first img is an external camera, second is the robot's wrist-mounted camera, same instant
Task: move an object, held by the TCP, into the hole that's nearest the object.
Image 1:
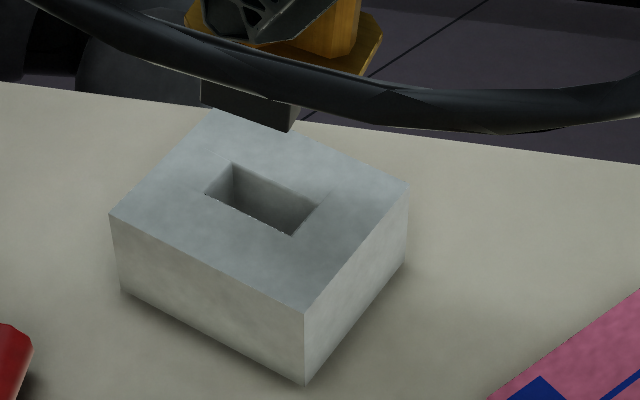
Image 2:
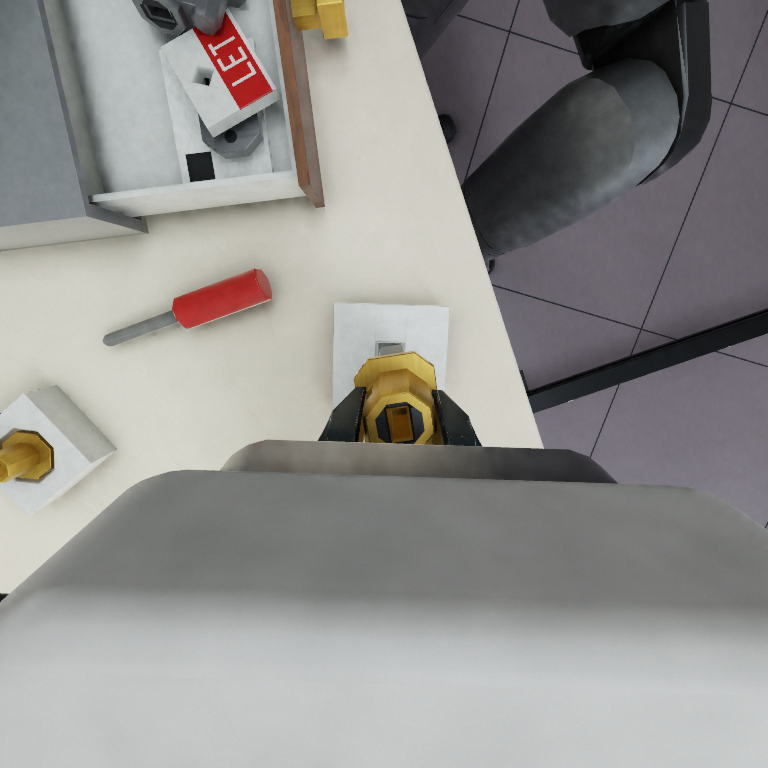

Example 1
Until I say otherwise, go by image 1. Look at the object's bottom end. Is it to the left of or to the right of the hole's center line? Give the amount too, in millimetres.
1.8 mm left
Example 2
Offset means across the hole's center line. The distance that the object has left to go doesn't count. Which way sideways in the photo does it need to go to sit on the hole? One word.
right
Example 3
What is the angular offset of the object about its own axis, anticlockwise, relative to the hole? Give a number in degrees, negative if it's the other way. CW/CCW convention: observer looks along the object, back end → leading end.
11
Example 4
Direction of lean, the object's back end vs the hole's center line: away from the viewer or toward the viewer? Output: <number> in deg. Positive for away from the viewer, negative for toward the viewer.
-3
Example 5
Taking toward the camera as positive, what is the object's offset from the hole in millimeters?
-4.5 mm
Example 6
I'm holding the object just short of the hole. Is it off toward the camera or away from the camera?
It's off away from the camera.
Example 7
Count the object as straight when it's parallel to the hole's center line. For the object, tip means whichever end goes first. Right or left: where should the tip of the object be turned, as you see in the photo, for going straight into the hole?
right
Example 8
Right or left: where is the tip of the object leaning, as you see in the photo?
left
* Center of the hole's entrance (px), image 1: (260, 198)
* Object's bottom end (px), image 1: (249, 108)
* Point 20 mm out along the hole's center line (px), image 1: (258, 148)
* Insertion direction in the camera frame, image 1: [0.00, 0.67, 0.74]
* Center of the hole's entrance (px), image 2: (389, 372)
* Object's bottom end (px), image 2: (395, 375)
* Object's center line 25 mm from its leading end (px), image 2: (397, 392)
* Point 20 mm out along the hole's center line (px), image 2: (389, 379)
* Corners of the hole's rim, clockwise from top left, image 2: (375, 341), (404, 342), (402, 402), (374, 401)
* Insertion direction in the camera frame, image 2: [0.01, -0.19, 0.98]
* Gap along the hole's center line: 31.1 mm
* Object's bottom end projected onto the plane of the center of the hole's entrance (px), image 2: (394, 364)
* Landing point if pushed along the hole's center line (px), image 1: (253, 186)
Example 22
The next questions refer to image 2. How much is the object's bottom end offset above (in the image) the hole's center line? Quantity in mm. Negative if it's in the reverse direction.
4.0
